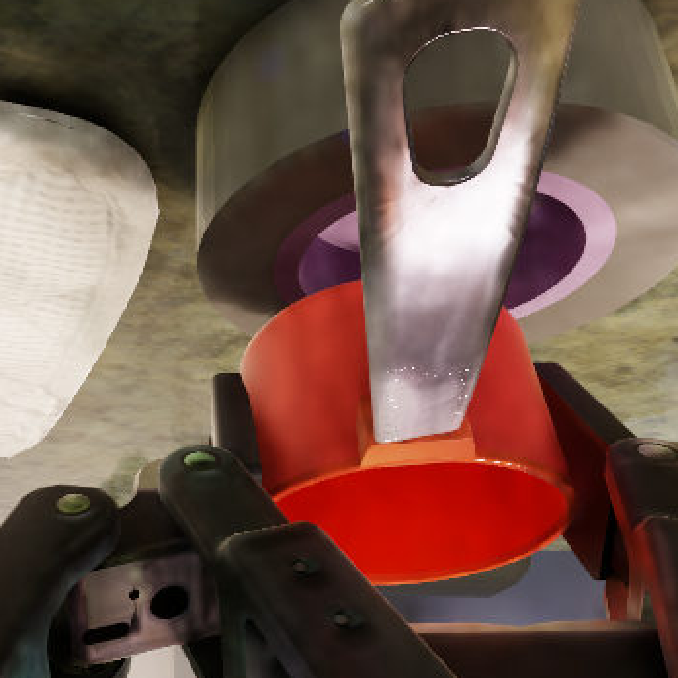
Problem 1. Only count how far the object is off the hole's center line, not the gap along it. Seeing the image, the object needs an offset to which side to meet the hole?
The right
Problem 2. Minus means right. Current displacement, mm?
13 mm
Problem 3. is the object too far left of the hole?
yes
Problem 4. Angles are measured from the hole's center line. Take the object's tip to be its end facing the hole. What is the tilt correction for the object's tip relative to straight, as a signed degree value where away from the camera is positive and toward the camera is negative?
-7.7°
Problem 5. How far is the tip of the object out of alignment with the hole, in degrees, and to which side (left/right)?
3.1 degrees, left
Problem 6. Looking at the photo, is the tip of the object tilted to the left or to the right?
To the left.
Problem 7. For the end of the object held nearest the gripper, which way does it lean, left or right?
right
